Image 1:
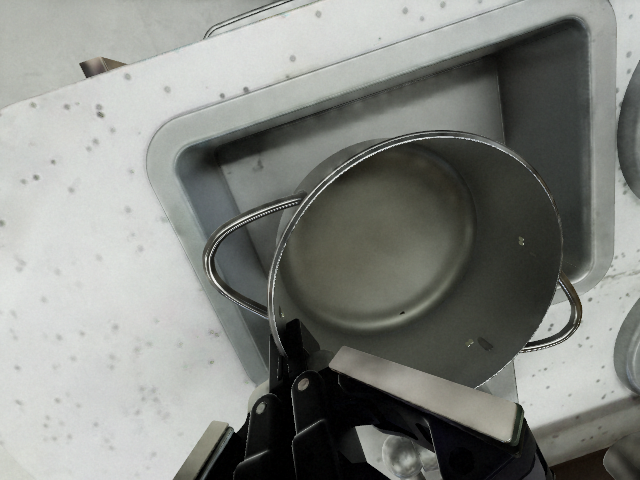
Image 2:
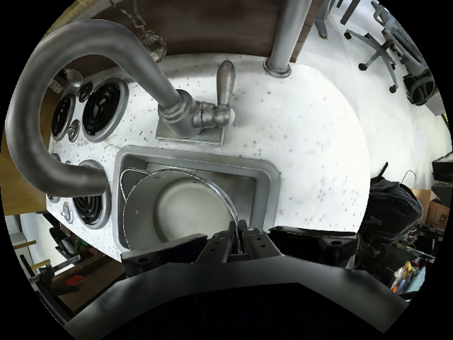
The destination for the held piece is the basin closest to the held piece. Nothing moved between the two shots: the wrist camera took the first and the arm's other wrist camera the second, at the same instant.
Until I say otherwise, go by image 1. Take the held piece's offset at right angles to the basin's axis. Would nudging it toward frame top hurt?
No
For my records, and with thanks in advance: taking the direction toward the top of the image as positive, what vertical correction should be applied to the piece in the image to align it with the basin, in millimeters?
+9.0 mm
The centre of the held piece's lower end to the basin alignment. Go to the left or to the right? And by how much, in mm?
Right, 20.8 mm
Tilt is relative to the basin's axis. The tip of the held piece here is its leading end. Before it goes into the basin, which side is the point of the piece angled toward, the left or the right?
It's angled toward the left.
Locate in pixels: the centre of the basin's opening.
(410, 223)
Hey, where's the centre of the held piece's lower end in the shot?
(377, 242)
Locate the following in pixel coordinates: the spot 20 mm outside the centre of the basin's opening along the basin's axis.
(423, 235)
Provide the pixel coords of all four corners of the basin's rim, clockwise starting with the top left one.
(166, 154), (590, 10), (594, 276), (275, 383)
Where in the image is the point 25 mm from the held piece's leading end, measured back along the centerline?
(392, 259)
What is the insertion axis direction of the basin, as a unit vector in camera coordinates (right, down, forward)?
[-0.12, -0.35, 0.93]
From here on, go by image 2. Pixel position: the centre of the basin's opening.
(178, 218)
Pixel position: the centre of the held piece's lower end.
(193, 221)
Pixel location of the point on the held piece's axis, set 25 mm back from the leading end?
(186, 226)
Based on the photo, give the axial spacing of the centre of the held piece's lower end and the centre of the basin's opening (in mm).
4.9 mm
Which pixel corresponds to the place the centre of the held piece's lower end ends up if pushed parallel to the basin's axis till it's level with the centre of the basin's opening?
(194, 220)
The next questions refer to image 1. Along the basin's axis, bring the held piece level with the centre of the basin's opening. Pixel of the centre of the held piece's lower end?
(375, 239)
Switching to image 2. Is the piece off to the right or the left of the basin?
It's off to the right.
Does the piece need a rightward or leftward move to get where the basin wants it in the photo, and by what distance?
Leftward, 22.7 mm
